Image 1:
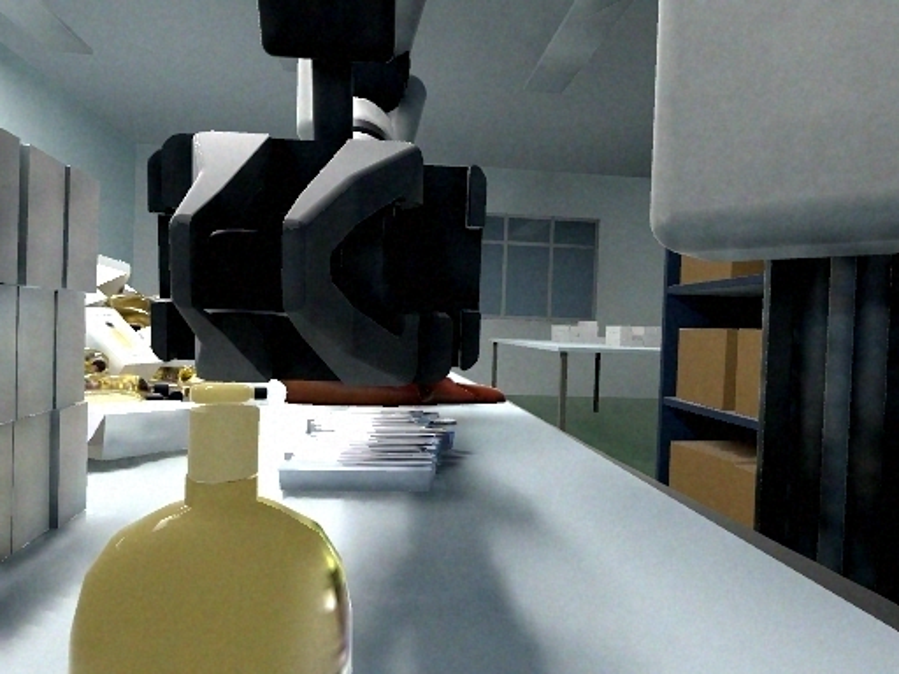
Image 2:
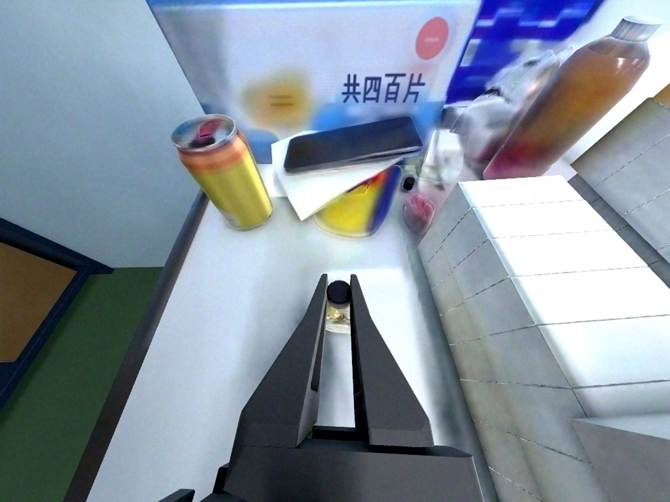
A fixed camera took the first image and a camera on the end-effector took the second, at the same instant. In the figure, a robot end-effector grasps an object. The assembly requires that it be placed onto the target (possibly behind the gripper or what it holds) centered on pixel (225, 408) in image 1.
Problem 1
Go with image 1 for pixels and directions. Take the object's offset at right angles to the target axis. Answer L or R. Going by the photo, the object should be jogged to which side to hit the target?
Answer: L
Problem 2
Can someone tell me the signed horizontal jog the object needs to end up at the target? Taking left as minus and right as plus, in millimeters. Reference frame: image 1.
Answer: -3.6 mm
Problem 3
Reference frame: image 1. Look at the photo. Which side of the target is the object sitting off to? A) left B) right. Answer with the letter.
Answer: B
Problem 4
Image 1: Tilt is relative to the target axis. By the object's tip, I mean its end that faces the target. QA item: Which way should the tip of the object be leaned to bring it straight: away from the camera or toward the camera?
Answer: The tip should be leaned 2° away from the camera.
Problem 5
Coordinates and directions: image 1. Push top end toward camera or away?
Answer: toward
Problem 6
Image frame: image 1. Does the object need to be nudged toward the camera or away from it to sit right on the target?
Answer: Toward it
